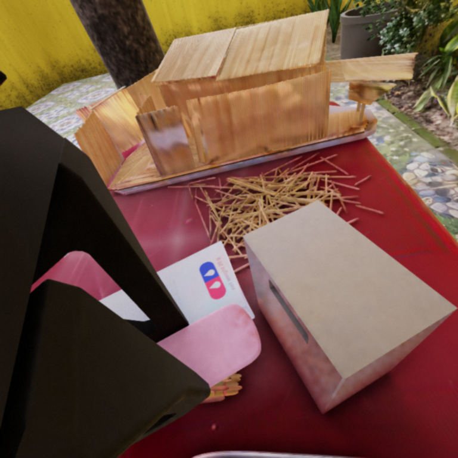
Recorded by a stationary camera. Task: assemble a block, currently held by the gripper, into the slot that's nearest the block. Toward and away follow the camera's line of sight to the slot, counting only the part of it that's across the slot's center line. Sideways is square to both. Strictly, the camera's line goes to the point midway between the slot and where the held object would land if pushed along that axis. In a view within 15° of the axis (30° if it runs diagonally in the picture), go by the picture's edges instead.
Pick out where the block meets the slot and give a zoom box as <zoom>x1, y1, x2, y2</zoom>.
<zoom>130, 210, 330, 410</zoom>
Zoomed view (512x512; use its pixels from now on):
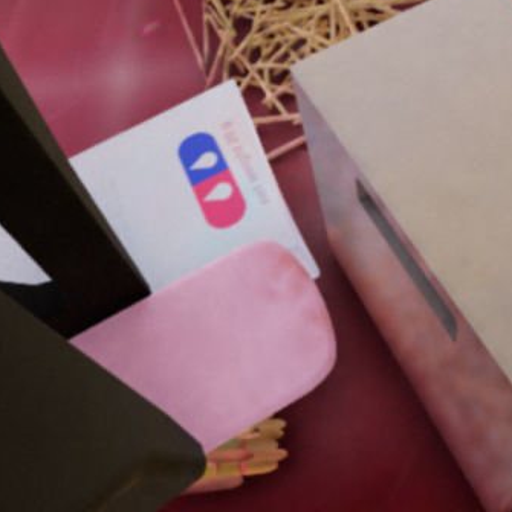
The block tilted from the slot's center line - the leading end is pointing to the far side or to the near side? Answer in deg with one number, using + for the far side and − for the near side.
-1
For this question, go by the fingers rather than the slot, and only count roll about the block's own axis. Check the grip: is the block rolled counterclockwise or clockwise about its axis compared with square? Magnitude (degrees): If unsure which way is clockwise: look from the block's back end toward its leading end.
14° clockwise
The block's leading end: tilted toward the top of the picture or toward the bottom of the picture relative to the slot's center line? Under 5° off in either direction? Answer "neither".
neither
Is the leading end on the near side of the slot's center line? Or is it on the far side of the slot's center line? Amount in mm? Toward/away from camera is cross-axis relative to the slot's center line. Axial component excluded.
14.5 mm to the far side
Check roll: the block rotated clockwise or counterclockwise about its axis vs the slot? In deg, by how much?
14° clockwise
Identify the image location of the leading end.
[318, 290]
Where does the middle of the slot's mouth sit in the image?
[401, 253]
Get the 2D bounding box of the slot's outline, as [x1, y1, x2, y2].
[354, 173, 458, 344]
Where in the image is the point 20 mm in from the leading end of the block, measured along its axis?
[207, 353]
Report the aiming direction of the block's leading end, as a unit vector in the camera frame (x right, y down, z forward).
[0.89, -0.44, 0.14]
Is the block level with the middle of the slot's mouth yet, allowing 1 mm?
no
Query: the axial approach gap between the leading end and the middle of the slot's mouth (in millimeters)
11.9
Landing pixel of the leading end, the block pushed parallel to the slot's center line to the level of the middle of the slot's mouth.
[381, 255]
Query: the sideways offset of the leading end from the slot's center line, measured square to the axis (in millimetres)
14.5
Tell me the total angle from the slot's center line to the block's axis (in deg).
2
